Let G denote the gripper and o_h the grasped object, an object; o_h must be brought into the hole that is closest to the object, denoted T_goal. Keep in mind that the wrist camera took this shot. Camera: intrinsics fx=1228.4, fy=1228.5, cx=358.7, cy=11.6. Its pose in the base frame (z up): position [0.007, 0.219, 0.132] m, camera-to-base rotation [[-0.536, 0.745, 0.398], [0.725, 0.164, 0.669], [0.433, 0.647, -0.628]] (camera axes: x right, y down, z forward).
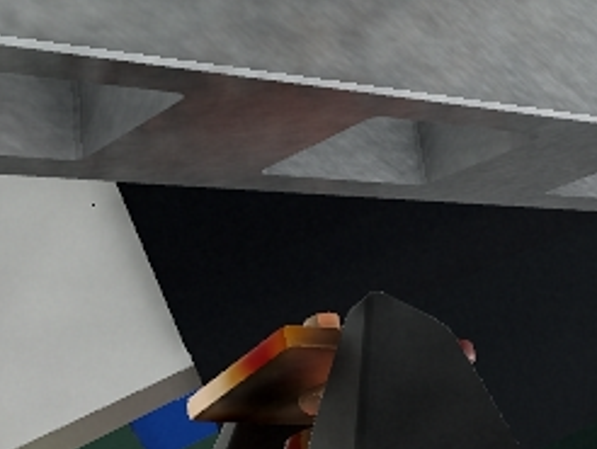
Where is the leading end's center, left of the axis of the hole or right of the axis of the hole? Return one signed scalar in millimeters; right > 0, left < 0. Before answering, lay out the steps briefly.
Leading end at (321, 320), hole at (401, 154)
Gap along the axis ≈ 17.2 mm
Pushed straight in, it lands at (302, 168)
Its miss has a component of 100.0 px left
Scale that way ≈ 8.73 px/mm
Offset = 100.0 / 8.73 = 11.5 mm
So: -11.5
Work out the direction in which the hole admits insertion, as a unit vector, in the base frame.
[-0.46, 0.00, -0.89]
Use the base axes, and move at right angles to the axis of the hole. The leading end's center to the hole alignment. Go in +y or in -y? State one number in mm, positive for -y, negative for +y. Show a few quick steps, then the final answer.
Move right ≈ 11.5 mm, along [-0.62, 0.71, 0.33]
Move away from the camera ≈ 0.1 mm, along [0.63, 0.70, -0.33]
y: 11.5 × 0.71 + 0.1 × 0.7 = 8.2 mm
So: -8.2
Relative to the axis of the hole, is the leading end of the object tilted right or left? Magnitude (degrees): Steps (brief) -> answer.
Leading end at (321, 320)
10 mm back along its center line: (338, 409)
If it were straight, that would be at (333, 415)
The difference has a component of 6.9 px right
At about 9.49 px/mm, that's 6.9 / 9.49 = 0.7 mm
Its rear end leans asin(0.7 / 10) = 4° that way, so its leading end points left
So: 4° left
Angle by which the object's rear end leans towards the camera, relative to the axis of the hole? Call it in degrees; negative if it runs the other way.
13
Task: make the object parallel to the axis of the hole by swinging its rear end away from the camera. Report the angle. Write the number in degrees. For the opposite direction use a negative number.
13
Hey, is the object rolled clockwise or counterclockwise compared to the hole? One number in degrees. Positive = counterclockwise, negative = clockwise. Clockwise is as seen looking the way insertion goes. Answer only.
1
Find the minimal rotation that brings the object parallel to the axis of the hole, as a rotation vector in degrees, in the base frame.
[-6, 13, 3]
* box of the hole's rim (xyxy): [256, 115, 545, 185]
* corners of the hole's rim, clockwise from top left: (256, 173), (374, 115), (545, 135), (424, 185)
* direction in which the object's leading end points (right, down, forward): [-0.20, -0.79, 0.57]
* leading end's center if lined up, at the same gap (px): (425, 305)
